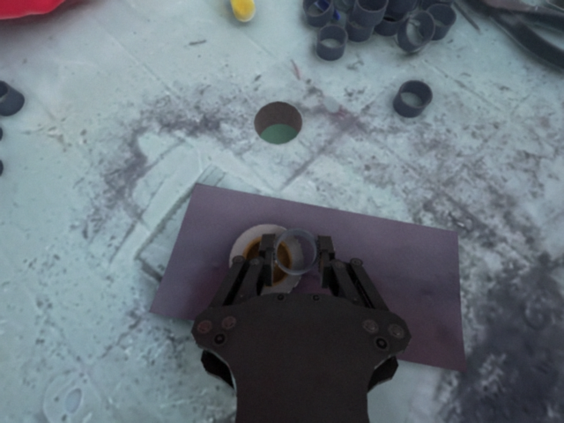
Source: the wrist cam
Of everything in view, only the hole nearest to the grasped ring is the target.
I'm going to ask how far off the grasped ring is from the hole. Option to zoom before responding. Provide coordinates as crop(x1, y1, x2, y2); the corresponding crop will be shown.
crop(210, 160, 410, 360)
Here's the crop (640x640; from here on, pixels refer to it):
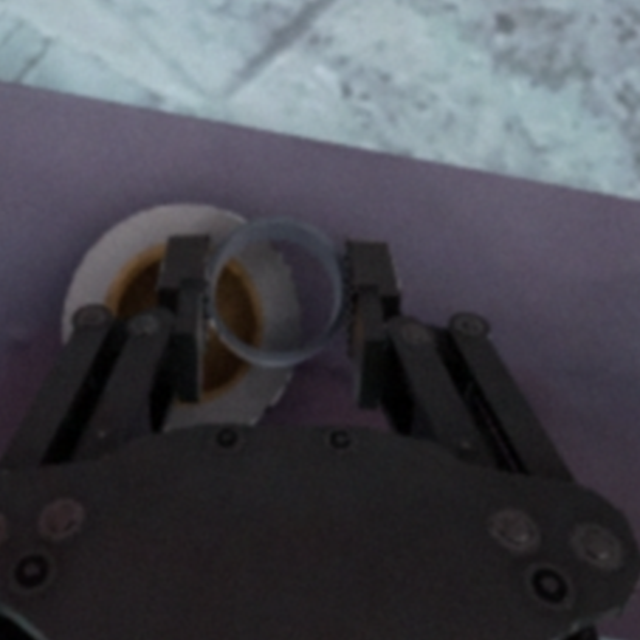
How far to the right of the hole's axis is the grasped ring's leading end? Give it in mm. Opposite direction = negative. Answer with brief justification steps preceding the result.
Leading end at [274, 297], hole at [182, 321]
Gap along the axis ≈ 3.1 mm
Pushed straight in, it lands at [274, 298]
Its miss has a component of 92.2 px right
Scale that way ≈ 4.49 px/mm
Offset = 92.2 / 4.49 = 20.5 mm
Answer: +20.5
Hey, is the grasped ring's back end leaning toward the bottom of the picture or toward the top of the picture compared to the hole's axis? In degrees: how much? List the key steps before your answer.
Leading end at [274, 297]
10 mm back along its center line: [276, 290]
If it were straight, that would be at [275, 293]
The difference has a component of 3.4 px toward the top of the picture
At about 4.85 px/mm, that's 3.4 / 4.85 = 0.7 mm
Its back end leans asin(0.7 / 10) = 4° that way, so its leading end points toward the bottom of the picture
Answer: up, 4°
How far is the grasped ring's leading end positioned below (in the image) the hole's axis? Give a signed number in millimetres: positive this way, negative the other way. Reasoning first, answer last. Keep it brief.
Leading end at [274, 297], hole at [182, 321]
Gap along the axis ≈ 3.1 mm
Pushed straight in, it lands at [274, 298]
Its miss has a component of 22.4 px toward the top of the picture
Scale that way ≈ 4.55 px/mm
Offset = 22.4 / 4.55 = 4.9 mm
Answer: -4.9
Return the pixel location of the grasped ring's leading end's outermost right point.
[342, 297]
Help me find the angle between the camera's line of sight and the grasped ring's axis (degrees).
9°
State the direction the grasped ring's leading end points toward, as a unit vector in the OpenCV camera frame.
[0.01, 0.31, 0.95]
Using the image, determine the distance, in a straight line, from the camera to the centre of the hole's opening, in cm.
18.4 cm
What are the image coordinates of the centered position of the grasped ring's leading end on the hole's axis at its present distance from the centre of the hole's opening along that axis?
[180, 320]
